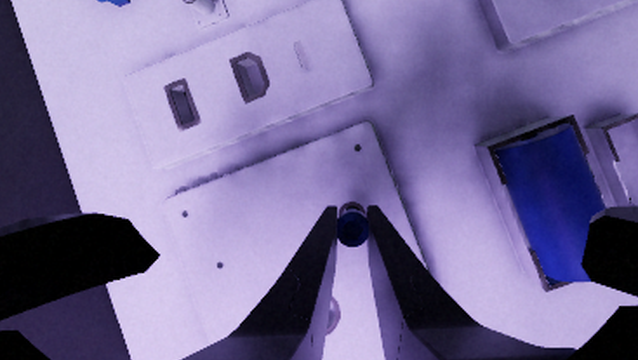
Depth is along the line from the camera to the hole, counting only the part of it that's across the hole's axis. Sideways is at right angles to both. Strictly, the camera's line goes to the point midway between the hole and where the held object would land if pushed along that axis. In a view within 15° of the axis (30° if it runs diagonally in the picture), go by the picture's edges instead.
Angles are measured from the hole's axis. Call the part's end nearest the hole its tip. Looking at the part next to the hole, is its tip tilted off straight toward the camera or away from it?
Its tip is tilted off away from the camera.
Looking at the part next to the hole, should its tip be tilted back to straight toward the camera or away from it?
Its tip should be tilted back toward the camera.
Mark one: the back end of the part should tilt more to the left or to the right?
left
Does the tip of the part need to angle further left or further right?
Further right
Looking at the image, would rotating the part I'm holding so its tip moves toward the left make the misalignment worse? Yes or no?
Yes
